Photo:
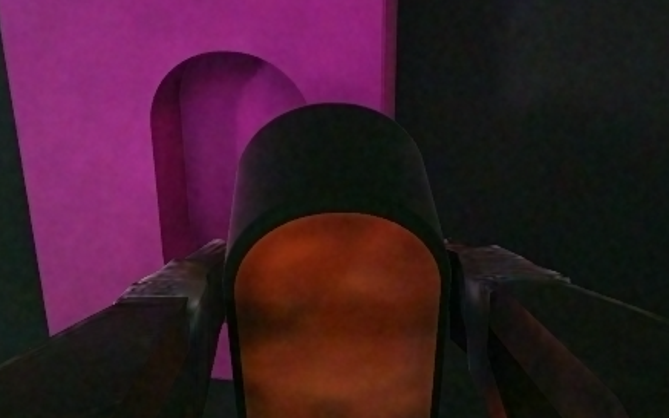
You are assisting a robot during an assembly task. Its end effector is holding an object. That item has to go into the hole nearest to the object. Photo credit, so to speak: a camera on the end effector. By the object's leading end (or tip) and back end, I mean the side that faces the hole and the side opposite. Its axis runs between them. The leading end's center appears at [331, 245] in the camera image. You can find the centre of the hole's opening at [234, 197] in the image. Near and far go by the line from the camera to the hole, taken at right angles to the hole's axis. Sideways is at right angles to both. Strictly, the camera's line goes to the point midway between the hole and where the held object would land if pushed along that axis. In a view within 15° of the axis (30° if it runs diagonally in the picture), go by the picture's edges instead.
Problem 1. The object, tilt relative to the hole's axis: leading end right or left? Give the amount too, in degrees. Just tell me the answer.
14° left
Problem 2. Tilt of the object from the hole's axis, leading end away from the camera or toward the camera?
toward
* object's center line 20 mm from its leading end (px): [335, 312]
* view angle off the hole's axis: 29°
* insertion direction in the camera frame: [0.15, -0.35, 0.92]
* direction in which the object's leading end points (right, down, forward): [-0.04, -0.52, 0.85]
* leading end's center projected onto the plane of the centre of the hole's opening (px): [343, 209]
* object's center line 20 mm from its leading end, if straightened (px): [315, 295]
